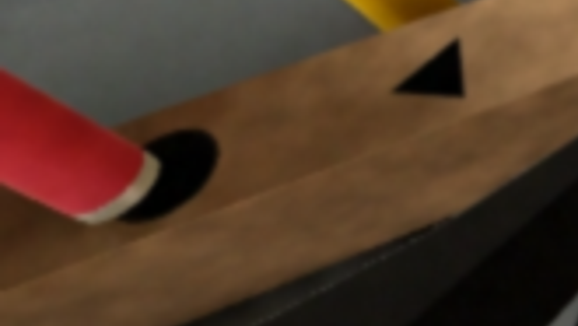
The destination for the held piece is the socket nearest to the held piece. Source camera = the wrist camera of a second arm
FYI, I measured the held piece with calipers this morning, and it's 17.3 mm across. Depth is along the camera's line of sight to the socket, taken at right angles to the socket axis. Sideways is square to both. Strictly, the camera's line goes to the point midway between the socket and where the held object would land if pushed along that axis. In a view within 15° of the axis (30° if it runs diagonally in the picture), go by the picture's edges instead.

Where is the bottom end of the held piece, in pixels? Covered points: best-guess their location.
(121, 189)
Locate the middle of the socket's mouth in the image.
(163, 174)
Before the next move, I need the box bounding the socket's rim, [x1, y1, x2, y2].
[111, 132, 214, 218]
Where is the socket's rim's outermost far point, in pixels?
(131, 159)
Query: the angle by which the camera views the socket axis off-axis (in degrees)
45°
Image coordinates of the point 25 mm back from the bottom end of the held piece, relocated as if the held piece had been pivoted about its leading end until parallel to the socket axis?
(34, 148)
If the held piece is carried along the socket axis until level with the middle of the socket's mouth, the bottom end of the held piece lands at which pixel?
(136, 196)
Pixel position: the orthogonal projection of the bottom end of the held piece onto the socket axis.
(150, 167)
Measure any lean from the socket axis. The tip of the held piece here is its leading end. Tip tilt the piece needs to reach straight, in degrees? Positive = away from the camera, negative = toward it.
+12°
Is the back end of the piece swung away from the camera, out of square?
Yes
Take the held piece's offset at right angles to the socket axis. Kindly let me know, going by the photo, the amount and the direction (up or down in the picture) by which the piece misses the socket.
Down, 6.2 mm
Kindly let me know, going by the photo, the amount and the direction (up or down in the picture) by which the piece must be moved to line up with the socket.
Up, 6.2 mm
